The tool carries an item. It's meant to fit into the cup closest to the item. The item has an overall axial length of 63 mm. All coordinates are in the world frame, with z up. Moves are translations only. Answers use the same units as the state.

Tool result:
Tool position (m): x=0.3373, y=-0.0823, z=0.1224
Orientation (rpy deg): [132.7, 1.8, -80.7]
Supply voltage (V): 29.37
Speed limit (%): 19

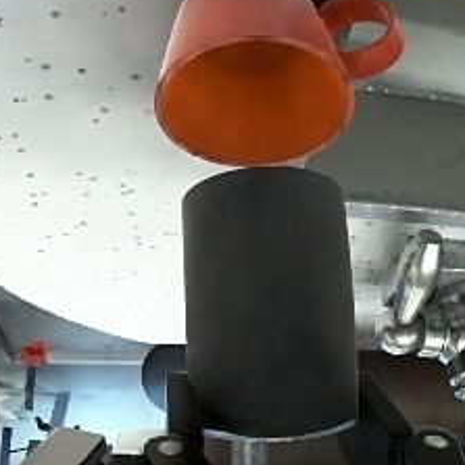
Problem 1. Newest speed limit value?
19%
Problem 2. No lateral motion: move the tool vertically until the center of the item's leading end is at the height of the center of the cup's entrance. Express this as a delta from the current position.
x=0.0000, y=0.0000, z=-0.0319
